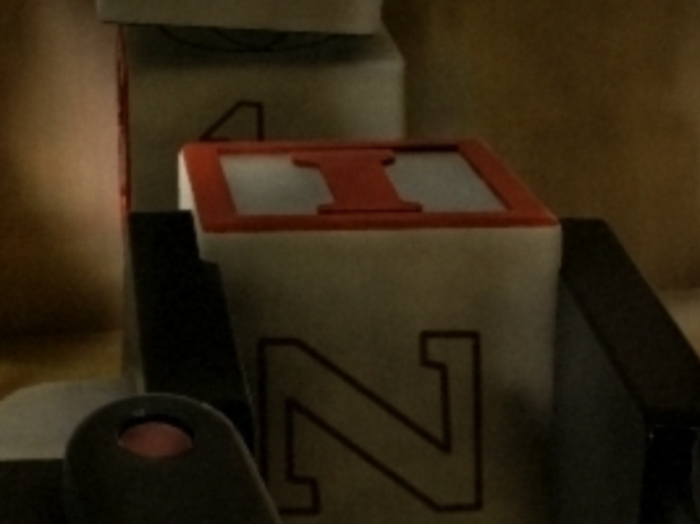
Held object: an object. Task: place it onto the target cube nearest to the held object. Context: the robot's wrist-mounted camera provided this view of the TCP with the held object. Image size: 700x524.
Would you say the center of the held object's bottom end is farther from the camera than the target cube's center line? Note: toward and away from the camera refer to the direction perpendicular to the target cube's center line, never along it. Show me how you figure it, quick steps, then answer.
Leading end at (331,293), target cube at (266,196)
Gap along the axis ≈ 23.2 mm
Pushed straight on, it lands at (303,201)
Its miss has a component of 14.1 px farther from the camera
Scale that way ≈ 8.57 px/mm
Offset = 14.1 / 8.57 = 1.6 mm
Answer: Yes
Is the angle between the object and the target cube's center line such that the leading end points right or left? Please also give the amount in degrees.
Left, 2°
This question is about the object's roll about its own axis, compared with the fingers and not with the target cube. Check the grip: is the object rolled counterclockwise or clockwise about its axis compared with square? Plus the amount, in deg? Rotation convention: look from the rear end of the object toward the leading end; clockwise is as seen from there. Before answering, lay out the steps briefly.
Across its leading end, its midline runs from (179,296) to (483,291)
Square in the fingers, that would run from (179,292) to (482,295)
So it's rolled about 2° counterclockwise
Answer: Counterclockwise, 2°
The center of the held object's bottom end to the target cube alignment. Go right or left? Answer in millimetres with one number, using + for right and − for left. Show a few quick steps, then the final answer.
Leading end at (331,293), target cube at (266,196)
Gap along the axis ≈ 23.2 mm
Pushed straight on, it lands at (303,201)
Its miss has a component of 34.6 px right
Scale that way ≈ 9.23 px/mm
Offset = 34.6 / 9.23 = 3.7 mm
Answer: -3.7
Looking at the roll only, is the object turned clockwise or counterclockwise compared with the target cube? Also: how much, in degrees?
Clockwise, 1°
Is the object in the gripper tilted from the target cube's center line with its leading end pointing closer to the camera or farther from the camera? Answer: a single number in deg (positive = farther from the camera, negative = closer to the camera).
7
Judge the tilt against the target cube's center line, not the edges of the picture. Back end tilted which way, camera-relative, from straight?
Toward the camera.
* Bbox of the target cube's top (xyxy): [121, 60, 409, 328]
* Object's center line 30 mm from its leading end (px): (383,409)
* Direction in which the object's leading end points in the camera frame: [-0.03, -0.13, 0.99]
